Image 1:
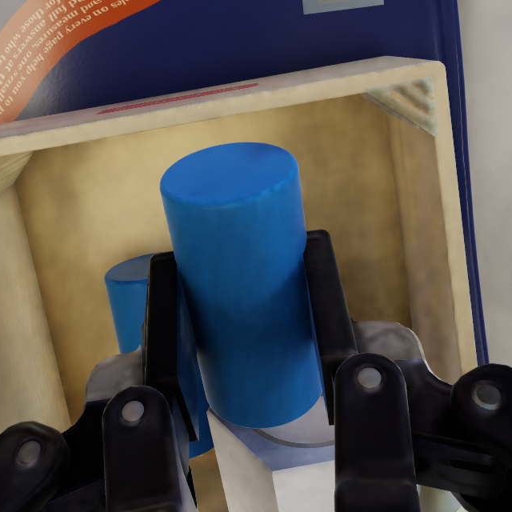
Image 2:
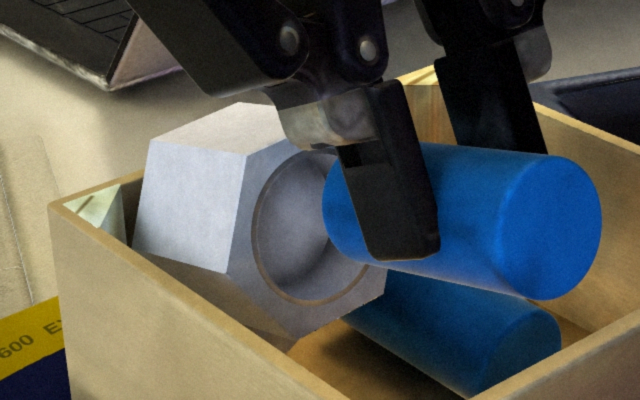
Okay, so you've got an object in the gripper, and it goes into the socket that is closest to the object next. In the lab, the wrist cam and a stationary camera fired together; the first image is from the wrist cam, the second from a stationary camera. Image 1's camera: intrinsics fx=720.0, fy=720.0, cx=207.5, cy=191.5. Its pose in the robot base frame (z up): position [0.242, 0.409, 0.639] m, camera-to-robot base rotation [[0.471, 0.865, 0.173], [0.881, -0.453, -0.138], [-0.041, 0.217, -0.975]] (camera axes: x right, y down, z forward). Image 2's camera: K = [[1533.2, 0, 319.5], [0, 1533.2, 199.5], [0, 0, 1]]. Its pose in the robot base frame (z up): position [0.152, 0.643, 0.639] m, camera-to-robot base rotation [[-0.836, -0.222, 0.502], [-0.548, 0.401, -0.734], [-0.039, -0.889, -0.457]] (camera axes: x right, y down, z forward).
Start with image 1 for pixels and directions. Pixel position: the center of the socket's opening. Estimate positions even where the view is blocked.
x=310, y=391

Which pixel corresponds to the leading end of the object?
x=264, y=385

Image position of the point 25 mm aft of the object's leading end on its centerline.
x=250, y=304

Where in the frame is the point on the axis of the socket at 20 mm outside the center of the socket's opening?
x=301, y=329

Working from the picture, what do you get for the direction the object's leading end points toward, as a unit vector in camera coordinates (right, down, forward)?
[0.17, 0.88, 0.45]

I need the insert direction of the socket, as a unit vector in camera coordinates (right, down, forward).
[0.17, 0.88, 0.44]

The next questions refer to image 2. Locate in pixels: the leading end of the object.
x=370, y=200

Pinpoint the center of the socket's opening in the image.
x=317, y=227

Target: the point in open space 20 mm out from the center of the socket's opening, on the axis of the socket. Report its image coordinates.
x=370, y=238

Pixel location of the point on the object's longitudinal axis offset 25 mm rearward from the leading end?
x=440, y=211

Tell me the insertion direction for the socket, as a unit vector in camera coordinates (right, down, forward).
[-0.59, -0.11, 0.80]

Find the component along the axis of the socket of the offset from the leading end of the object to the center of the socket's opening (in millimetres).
7

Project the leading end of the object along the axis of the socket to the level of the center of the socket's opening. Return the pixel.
x=351, y=196

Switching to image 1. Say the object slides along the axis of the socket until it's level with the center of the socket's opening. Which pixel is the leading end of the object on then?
x=268, y=408

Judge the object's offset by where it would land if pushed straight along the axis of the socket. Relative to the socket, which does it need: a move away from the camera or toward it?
away

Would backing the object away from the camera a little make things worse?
No

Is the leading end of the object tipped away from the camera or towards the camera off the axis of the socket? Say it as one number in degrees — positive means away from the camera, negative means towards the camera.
1

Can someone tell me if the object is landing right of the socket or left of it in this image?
It's landing left of it.
